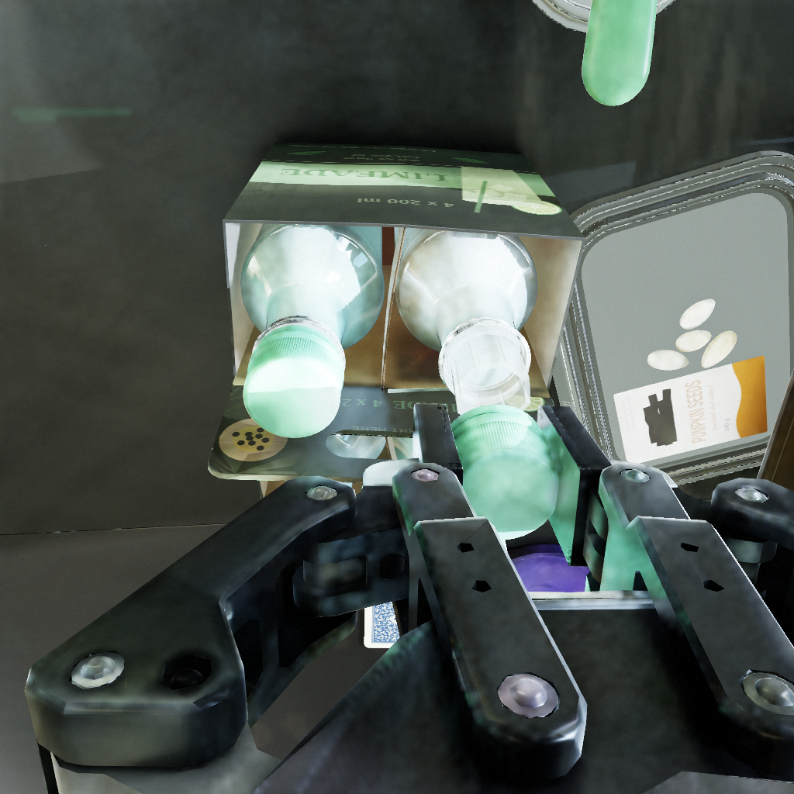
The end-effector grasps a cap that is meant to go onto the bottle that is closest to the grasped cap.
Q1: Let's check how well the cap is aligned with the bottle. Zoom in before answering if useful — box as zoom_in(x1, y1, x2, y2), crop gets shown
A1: zoom_in(370, 280, 600, 510)
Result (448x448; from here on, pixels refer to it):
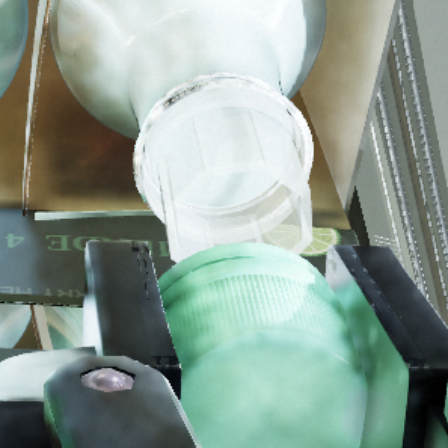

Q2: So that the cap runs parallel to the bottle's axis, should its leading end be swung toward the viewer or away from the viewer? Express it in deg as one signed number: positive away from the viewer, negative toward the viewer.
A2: -2

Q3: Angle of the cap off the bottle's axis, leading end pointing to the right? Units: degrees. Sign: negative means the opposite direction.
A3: -1

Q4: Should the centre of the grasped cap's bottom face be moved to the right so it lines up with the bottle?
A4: yes
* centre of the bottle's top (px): (239, 225)
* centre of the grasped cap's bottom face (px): (236, 328)
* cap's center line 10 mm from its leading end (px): (249, 377)
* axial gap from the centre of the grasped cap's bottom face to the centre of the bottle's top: 21.6 mm
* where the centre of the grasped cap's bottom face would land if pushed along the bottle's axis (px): (215, 233)
